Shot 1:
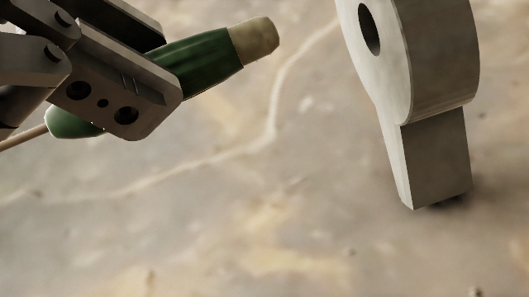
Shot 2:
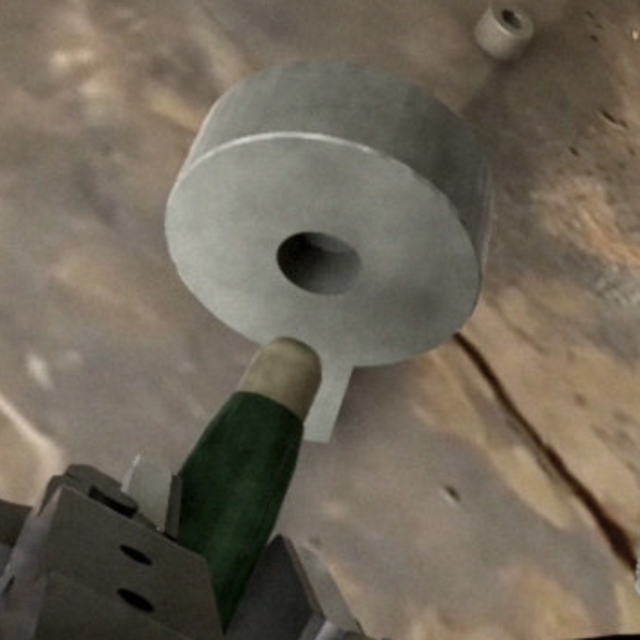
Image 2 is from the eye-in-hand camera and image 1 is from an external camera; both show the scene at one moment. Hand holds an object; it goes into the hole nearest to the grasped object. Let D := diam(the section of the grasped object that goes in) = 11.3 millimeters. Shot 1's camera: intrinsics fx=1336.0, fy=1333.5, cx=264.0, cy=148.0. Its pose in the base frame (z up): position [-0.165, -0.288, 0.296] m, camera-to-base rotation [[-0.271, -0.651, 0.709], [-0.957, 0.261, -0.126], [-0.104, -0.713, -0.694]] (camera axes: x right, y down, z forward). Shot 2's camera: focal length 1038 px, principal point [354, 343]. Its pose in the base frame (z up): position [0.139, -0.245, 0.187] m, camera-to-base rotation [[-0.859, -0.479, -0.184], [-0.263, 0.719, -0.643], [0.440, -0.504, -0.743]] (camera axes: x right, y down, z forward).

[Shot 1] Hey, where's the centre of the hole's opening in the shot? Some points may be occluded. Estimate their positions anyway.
[368, 29]

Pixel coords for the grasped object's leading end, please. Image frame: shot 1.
[276, 29]

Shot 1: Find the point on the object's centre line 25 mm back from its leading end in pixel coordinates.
[193, 65]

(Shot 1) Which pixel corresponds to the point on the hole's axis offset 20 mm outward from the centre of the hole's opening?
[303, 50]

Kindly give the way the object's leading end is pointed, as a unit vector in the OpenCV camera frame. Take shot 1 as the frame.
[0.92, -0.39, -0.03]

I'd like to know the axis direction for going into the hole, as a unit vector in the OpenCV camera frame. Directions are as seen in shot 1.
[0.93, -0.31, 0.18]

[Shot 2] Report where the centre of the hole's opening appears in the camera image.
[319, 264]

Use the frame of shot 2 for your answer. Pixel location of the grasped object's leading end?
[298, 348]

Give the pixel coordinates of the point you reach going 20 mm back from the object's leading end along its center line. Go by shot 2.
[245, 457]

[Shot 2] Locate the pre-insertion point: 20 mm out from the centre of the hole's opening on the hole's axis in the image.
[293, 349]

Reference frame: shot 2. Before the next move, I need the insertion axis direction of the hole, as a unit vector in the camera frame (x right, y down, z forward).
[0.20, -0.75, 0.63]

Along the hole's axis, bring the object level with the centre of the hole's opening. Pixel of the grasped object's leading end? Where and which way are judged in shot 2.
[334, 231]

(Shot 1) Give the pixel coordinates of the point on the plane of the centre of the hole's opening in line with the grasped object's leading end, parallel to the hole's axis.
[365, 1]

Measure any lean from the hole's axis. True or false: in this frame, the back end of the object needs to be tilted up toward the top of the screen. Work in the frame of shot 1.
True

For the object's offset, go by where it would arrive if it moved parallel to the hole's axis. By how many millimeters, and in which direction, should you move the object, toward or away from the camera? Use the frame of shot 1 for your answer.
4.8 mm away from the camera

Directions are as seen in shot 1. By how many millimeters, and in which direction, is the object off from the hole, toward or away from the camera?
4.8 mm toward the camera

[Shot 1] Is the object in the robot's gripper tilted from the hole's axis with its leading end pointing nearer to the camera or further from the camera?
Nearer

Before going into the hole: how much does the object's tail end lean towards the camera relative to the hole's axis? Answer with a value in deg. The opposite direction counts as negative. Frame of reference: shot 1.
-11.9

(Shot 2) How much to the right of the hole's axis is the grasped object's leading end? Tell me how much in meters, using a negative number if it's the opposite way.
0.0007
